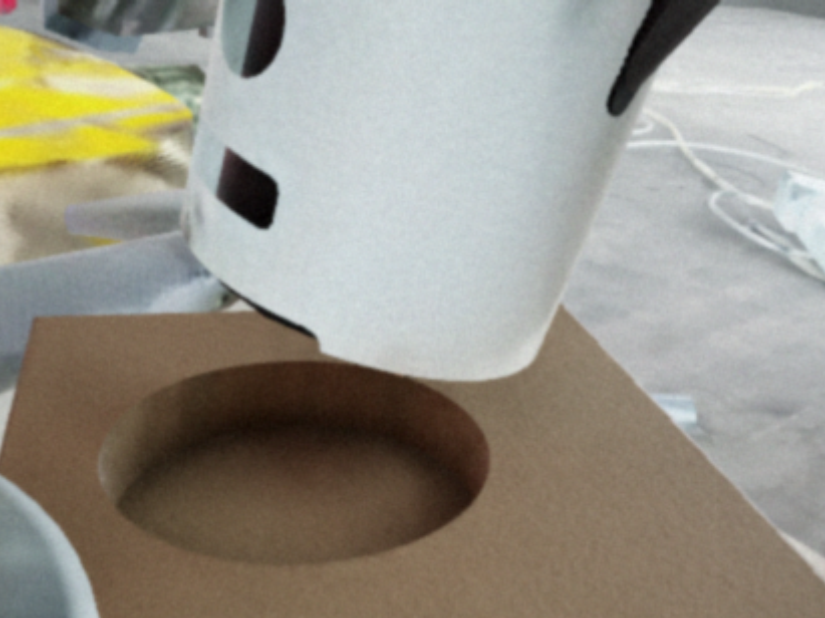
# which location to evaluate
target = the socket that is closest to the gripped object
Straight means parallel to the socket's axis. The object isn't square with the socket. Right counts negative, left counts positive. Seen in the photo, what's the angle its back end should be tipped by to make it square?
12°

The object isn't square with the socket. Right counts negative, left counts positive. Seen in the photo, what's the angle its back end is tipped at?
-12°

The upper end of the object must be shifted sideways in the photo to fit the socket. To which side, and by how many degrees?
Left, 12°

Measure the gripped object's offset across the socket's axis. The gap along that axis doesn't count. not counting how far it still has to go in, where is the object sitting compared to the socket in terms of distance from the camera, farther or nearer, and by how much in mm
farther, 11.0 mm

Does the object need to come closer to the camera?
Yes.

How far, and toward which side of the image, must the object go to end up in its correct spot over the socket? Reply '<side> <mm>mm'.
left 9.1mm

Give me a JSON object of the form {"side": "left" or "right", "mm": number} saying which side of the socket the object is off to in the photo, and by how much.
{"side": "right", "mm": 9.1}

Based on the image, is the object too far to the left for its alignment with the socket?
No
